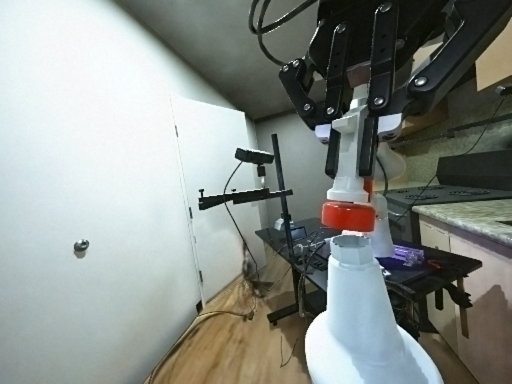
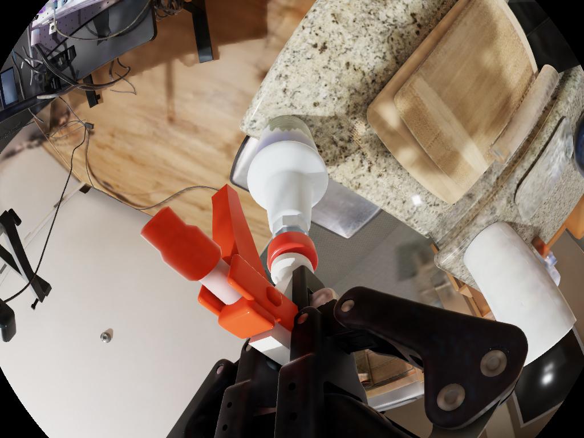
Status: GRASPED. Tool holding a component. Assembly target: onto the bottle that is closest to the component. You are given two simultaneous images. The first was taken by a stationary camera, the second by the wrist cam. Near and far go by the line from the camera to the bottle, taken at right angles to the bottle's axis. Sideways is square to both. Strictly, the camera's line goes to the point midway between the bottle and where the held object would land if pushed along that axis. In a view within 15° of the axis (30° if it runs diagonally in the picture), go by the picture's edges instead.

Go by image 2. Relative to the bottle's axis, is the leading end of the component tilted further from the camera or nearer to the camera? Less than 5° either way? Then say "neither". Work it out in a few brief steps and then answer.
If it were straight, the component would be seen about 46° from end-on
It's seen about 35° from end-on
Its tail end leans 46 - 35 = 11° nearer to the camera, so its leading end points further from the camera
Final answer: further

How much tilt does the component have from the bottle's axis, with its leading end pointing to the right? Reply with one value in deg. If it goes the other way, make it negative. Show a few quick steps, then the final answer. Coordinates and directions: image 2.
Leading end at [291, 252]
10 mm back along its center line: [292, 260]
If it were straight, that would be at [292, 262]
The difference has a component of 0.6 px to the right
At about 1.52 px/mm, that's 0.6 / 1.52 = 0.4 mm
Its tail end leans asin(0.4 / 10) = 2° that way, so its leading end points to the left
Final answer: -2
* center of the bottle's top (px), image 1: [350, 240]
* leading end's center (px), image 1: [346, 225]
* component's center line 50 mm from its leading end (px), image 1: [352, 155]
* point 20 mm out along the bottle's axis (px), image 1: [346, 213]
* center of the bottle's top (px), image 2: [290, 238]
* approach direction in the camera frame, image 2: [-0.04, -0.61, 0.79]
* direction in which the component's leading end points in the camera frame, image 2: [-0.07, -0.44, 0.90]
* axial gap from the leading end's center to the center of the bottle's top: 11.7 mm
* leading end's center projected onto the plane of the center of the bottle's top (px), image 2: [290, 240]
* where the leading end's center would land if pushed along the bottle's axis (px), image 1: [348, 241]

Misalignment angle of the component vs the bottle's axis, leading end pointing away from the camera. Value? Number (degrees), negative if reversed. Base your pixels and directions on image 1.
-6
